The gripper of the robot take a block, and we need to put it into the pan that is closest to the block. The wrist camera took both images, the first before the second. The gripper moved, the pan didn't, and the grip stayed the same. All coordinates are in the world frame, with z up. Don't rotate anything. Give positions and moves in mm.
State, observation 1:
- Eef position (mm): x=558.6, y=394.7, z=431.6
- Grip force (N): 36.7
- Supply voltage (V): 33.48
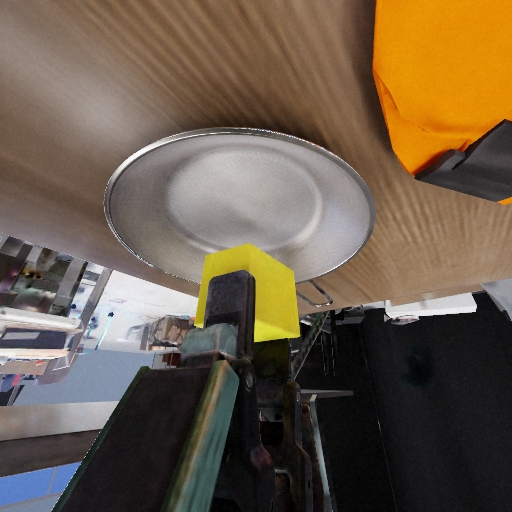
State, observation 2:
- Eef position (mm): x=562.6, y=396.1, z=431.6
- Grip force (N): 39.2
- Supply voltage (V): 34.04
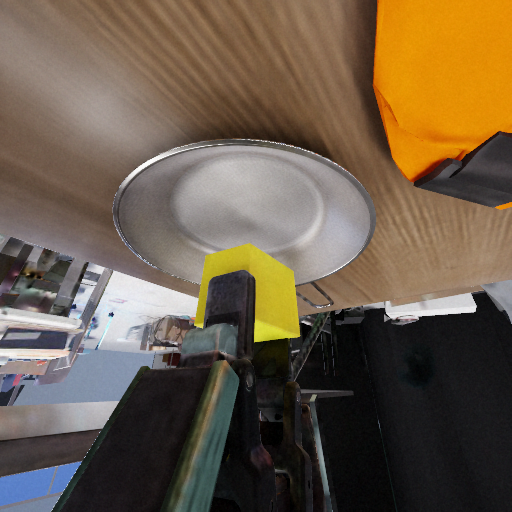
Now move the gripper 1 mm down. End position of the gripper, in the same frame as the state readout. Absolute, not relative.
x=562.6, y=396.1, z=430.6

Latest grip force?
39.2 N

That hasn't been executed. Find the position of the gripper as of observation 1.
x=558.6, y=394.7, z=431.6
